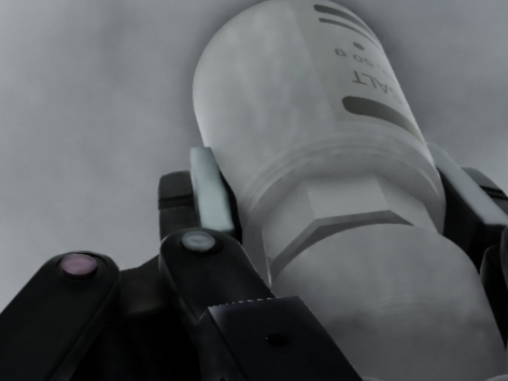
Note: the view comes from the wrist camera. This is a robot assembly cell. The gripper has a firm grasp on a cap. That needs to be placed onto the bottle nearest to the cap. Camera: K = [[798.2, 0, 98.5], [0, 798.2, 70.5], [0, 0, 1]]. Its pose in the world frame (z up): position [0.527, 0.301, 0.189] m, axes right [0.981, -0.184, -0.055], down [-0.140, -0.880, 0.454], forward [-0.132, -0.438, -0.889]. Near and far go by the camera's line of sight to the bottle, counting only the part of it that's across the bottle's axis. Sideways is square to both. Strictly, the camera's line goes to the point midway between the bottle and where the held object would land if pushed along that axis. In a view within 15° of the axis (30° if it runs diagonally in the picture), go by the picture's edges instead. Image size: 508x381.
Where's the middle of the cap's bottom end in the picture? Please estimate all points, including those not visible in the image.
(370, 314)
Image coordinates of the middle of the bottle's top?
(357, 281)
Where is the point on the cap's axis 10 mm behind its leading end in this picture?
(389, 365)
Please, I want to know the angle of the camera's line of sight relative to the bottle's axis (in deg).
43
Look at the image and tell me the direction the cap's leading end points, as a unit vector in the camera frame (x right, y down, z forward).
[0.03, -0.44, 0.90]
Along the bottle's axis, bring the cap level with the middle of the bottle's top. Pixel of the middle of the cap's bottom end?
(362, 292)
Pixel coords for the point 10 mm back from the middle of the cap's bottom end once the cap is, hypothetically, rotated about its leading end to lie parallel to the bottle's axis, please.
(388, 366)
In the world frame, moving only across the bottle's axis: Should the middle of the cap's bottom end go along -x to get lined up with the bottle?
yes
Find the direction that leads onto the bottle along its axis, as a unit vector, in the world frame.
[0.00, 0.00, -1.00]
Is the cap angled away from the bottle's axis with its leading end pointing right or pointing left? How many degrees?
2° left
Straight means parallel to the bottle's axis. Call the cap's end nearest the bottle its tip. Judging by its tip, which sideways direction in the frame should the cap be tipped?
Right
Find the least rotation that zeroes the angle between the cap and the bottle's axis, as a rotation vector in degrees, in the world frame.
[1, -1, 0]
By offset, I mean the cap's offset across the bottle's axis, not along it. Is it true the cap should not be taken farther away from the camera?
Yes
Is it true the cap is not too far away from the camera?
No
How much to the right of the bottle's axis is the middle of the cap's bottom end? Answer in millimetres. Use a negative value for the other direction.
0
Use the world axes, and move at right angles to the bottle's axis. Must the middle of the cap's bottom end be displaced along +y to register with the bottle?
yes
